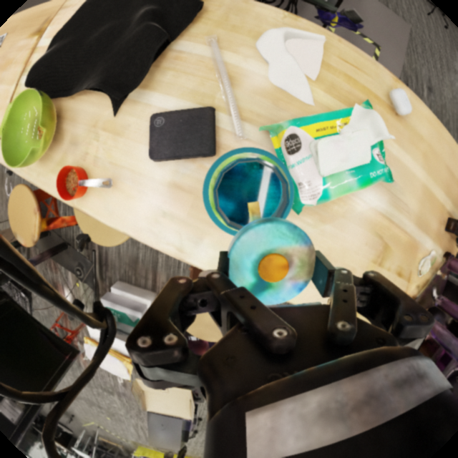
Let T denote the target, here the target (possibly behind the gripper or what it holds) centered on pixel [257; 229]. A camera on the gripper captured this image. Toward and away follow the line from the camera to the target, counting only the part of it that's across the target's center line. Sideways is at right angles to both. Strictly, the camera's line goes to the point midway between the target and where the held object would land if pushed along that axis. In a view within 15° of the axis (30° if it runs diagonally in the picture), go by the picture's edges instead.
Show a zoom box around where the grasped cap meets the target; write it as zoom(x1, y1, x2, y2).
zoom(200, 160, 370, 330)
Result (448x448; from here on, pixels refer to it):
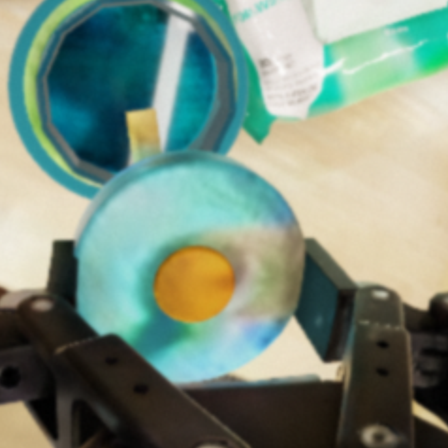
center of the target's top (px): (151, 183)
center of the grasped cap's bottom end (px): (183, 261)
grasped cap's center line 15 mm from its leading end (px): (193, 280)
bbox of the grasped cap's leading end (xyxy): [71, 149, 289, 359]
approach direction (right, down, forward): [0.03, -0.23, 0.97]
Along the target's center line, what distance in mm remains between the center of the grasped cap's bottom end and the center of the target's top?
Unclear from nearly end-on: roughly 0 to 12 mm. A look from the side would settle it.
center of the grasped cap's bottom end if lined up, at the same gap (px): (153, 188)
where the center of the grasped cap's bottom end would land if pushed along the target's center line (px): (180, 254)
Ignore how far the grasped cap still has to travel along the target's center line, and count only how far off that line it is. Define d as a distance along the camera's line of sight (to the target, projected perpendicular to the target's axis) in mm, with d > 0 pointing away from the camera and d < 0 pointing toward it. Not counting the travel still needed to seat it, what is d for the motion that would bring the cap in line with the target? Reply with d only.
-25
